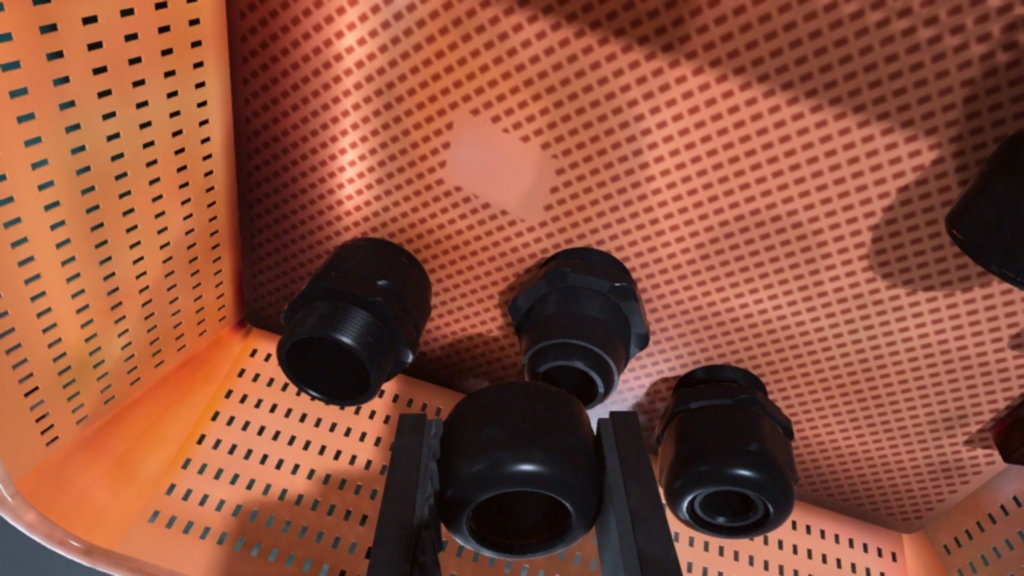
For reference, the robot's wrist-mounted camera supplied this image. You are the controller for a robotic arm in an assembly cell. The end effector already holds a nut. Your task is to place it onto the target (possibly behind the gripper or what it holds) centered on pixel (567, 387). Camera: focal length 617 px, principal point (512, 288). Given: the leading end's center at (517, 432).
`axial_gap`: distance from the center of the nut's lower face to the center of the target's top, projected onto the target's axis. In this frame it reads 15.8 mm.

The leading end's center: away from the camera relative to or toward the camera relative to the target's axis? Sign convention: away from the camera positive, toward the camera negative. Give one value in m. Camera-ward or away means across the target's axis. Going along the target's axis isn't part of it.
0.003
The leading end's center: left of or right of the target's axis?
left
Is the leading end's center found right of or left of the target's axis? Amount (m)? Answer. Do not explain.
left, 0.011 m
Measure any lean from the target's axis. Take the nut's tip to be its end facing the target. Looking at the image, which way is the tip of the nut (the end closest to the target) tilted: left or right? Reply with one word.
left
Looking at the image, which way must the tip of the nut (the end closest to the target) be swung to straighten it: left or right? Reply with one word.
right
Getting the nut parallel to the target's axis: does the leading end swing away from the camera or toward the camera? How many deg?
toward, 4 degrees
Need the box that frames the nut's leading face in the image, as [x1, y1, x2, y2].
[443, 378, 590, 479]
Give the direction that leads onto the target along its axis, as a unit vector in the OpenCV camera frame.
[0.19, -0.61, 0.77]
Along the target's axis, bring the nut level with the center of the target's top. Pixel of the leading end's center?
(528, 387)
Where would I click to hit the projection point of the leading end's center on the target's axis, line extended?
(559, 433)
